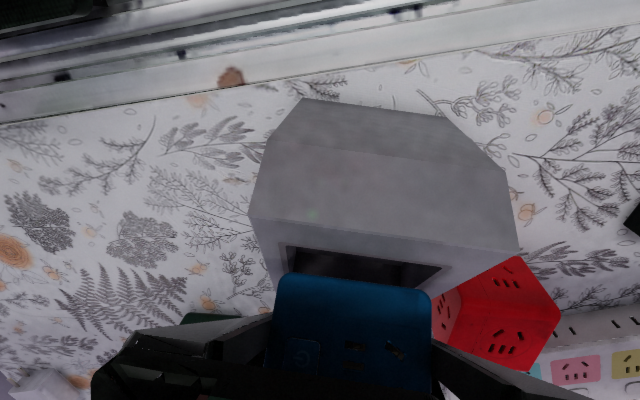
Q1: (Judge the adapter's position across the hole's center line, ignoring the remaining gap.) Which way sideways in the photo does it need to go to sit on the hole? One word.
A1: right
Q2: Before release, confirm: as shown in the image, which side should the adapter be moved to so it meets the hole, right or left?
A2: Right
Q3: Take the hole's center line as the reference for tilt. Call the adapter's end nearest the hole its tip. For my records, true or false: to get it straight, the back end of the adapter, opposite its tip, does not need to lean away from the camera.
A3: True
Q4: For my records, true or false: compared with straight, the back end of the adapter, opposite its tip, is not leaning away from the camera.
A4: False
